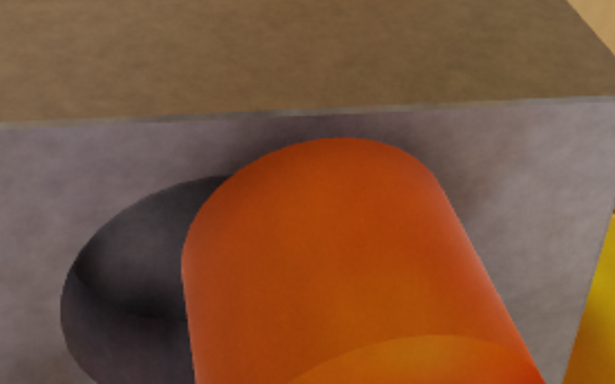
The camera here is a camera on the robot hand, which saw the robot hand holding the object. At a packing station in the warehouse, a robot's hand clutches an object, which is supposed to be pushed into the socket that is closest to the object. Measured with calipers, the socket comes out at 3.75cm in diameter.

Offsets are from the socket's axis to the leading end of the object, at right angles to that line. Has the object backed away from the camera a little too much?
No
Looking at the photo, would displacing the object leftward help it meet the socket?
Yes
